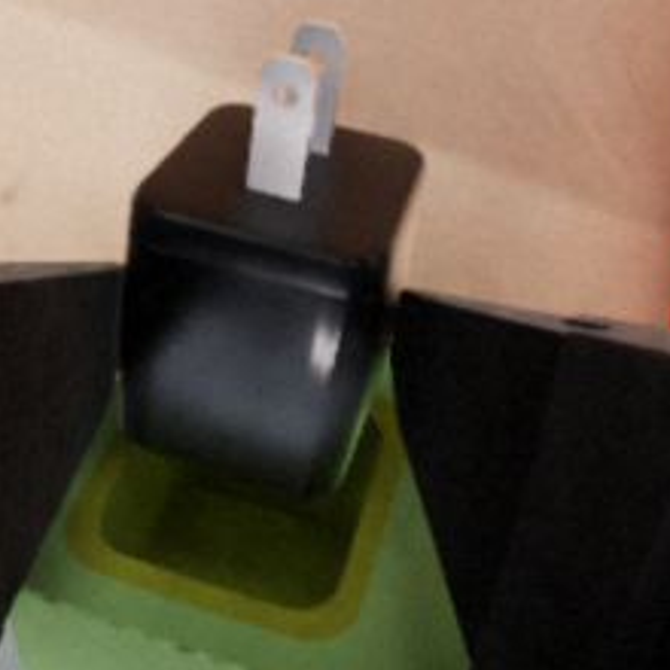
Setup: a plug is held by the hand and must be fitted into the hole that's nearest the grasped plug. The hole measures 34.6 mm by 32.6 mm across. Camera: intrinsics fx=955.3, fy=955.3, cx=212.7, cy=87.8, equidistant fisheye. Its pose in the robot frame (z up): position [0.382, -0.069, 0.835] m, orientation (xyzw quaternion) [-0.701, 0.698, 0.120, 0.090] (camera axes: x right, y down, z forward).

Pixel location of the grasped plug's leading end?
(255, 408)
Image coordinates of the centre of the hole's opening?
(247, 479)
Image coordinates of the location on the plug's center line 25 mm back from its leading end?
(276, 265)
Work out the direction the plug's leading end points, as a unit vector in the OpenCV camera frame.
[-0.08, 0.91, 0.40]
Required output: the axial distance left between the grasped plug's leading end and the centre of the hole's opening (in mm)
3
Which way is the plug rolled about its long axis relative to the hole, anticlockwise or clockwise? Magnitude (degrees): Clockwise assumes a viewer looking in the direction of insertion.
1° clockwise
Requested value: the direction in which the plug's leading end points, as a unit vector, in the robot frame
[-0.93, 0.19, -0.32]
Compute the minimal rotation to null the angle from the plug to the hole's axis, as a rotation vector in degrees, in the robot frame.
[-2, -9, -1]
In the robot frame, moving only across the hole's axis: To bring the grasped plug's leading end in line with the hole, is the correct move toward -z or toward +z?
+z
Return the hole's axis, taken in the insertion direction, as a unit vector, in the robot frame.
[-0.86, 0.19, -0.47]
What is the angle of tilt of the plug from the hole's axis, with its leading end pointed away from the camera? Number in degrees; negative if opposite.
-9
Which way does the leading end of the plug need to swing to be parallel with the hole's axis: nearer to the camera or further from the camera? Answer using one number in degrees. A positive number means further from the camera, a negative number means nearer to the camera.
9
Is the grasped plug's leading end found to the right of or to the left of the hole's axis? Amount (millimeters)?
0 mm
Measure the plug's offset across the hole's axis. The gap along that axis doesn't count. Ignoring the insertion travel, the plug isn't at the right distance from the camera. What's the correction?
Bring it closer to the camera.
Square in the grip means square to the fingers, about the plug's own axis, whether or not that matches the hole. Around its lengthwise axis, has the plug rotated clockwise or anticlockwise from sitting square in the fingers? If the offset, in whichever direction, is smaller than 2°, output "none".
Clockwise
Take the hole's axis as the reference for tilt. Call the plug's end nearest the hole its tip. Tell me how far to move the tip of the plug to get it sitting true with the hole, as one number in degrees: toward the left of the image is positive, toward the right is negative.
-2°
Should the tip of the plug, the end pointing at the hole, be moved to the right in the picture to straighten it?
Yes
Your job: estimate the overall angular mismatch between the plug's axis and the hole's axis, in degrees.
9
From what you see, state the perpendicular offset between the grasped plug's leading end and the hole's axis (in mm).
11
